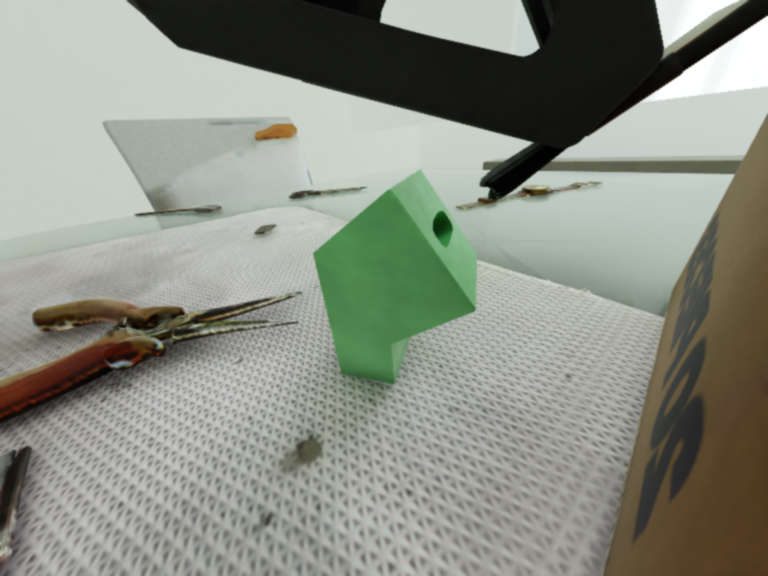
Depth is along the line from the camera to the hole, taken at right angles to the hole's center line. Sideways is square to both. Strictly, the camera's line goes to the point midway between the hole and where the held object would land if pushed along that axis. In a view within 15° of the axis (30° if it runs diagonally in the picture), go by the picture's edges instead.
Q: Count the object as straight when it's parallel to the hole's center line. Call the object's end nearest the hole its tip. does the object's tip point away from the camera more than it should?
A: yes
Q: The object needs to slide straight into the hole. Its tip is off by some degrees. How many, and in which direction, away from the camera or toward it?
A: 3.0 degrees, away from the camera.
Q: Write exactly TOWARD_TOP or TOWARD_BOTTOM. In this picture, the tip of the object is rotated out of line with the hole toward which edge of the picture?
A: TOWARD_BOTTOM
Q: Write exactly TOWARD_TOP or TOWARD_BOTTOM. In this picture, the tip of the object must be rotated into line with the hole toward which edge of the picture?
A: TOWARD_TOP
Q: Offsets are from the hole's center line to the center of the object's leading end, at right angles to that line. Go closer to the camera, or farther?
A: Farther.
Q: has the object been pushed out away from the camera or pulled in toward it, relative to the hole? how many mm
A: pulled in toward the camera, 10.5 mm
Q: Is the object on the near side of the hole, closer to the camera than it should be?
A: Yes
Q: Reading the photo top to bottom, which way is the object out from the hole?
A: Toward the top
